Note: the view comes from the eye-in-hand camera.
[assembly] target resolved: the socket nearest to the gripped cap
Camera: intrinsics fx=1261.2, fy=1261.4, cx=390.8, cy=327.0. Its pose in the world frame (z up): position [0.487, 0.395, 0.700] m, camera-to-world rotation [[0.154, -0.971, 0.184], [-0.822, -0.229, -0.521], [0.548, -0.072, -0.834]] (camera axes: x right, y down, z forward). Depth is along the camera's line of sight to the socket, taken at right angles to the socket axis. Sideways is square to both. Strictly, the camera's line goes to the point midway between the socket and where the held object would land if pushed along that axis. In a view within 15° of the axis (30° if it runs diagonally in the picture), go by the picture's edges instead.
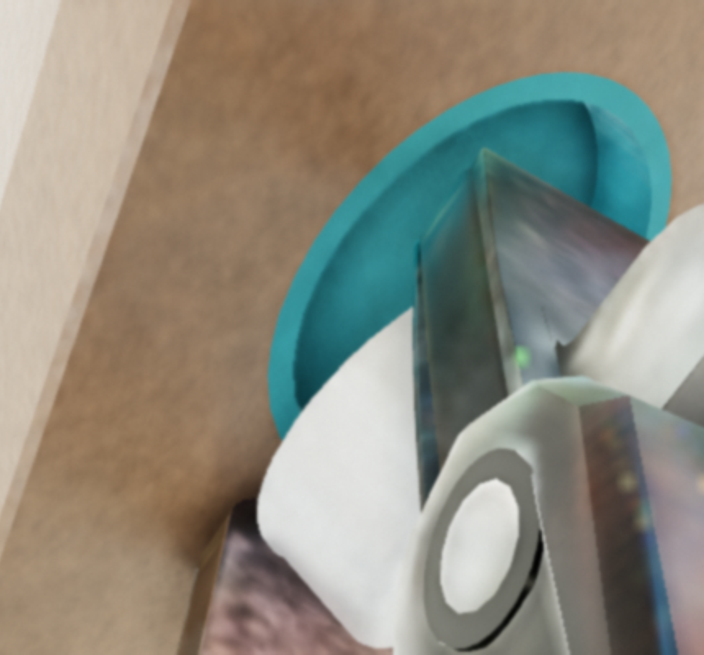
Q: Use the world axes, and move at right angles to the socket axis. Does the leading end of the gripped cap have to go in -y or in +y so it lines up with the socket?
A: -y
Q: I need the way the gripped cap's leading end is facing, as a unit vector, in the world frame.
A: [0.63, 0.42, -0.66]
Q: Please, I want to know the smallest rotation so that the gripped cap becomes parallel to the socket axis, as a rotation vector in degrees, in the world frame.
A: [-9, 5, -5]
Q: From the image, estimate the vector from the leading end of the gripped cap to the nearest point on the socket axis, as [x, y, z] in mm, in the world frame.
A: [6.8, -5.3, 3.5]
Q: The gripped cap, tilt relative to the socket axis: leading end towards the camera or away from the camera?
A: towards
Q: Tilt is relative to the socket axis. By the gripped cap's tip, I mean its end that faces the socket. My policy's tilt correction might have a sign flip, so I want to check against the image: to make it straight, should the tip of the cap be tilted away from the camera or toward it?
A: The tip should be tilted away from the camera.
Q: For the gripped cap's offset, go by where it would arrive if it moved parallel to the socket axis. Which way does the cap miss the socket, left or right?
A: left
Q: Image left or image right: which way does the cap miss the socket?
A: Image left
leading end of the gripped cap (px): [416, 413]
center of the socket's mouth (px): [482, 299]
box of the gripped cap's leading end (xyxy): [255, 260, 563, 550]
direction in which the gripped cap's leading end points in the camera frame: [-0.61, -0.66, 0.44]
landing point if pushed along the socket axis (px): [383, 376]
